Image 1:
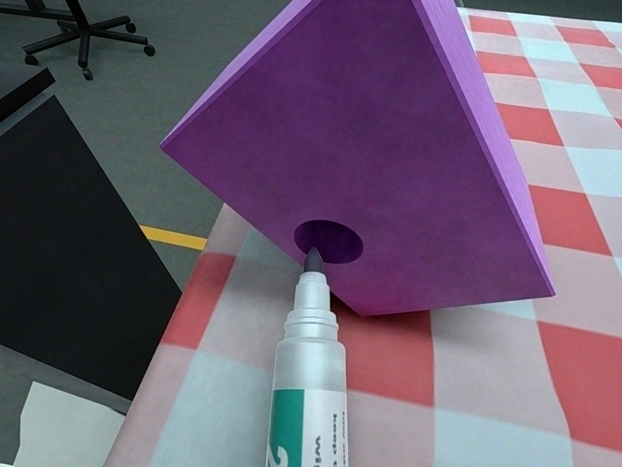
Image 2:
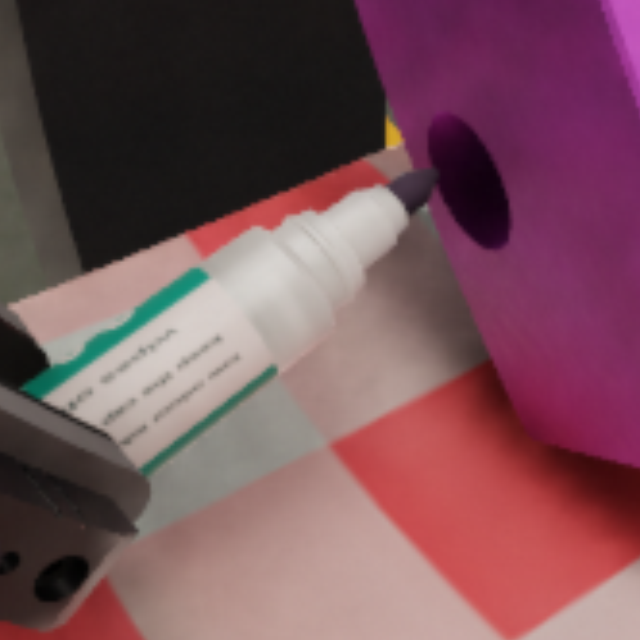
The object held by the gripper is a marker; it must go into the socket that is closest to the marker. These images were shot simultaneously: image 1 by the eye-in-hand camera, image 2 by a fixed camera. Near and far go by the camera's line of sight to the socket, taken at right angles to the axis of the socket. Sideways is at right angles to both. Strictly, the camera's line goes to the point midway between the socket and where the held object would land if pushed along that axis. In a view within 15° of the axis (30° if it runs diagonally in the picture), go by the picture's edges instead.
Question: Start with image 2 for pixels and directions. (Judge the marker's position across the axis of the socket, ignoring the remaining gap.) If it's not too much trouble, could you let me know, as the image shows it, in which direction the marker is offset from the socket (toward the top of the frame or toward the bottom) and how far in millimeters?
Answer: Toward the top of the frame, 2.9 mm

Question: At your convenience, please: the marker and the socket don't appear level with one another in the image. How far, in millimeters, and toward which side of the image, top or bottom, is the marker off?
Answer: Toward the top, 2.9 mm

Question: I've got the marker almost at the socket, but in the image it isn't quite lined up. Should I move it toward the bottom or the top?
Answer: bottom

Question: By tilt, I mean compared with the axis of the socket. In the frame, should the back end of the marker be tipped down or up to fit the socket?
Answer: up

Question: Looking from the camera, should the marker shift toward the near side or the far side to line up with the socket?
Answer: Near side

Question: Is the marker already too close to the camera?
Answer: No

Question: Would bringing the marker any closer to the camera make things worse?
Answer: No

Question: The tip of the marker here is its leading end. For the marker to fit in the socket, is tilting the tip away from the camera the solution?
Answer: No

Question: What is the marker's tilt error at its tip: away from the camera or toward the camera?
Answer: The tip is off by 3° away from the camera.

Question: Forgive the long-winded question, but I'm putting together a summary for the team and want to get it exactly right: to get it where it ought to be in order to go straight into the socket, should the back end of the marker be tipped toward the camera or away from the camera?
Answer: Away
